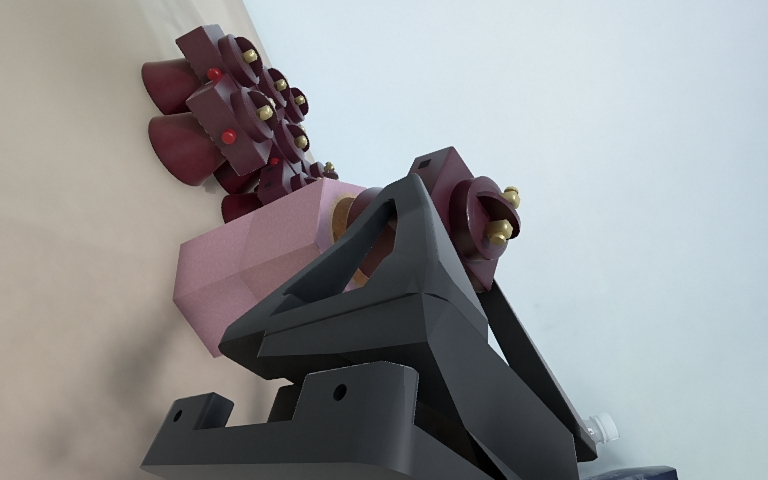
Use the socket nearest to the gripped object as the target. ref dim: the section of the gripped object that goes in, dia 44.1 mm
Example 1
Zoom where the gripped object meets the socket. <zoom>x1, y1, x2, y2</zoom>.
<zoom>300, 100, 570, 370</zoom>
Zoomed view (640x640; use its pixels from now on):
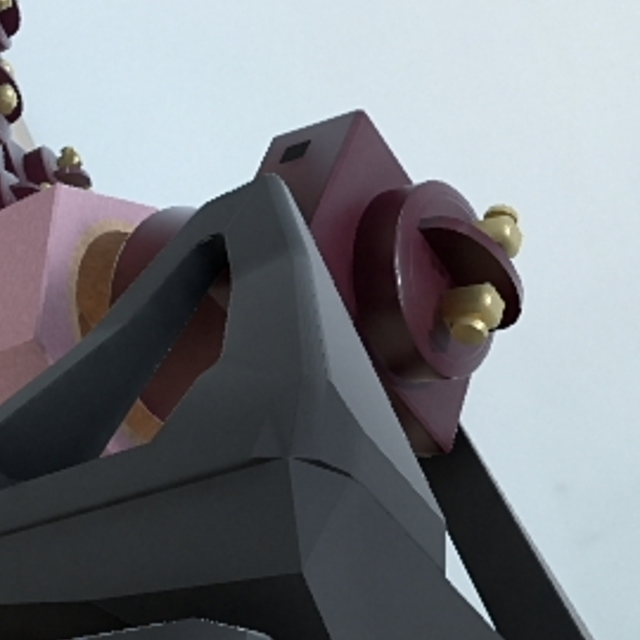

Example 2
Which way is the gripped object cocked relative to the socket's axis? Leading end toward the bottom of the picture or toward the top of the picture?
up

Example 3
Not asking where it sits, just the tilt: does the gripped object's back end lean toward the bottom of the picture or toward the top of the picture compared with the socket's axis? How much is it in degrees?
down, 7.6°

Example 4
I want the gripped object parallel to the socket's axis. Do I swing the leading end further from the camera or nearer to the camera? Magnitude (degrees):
nearer, 16.7°

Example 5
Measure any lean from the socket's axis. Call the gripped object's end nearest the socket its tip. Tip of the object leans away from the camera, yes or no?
Yes

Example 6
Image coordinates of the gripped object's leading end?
(195, 320)

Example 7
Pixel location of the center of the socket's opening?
(149, 337)

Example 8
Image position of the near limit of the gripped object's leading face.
(111, 345)

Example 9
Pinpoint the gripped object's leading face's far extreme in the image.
(265, 299)

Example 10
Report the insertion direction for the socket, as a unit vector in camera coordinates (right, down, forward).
[-0.84, 0.29, 0.46]

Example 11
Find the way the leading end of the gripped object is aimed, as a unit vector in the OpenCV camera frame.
[-0.72, 0.11, 0.69]

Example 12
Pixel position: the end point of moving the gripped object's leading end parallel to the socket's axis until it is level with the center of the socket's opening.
(148, 336)

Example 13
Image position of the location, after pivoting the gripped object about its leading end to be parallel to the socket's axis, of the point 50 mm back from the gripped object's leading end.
(445, 230)
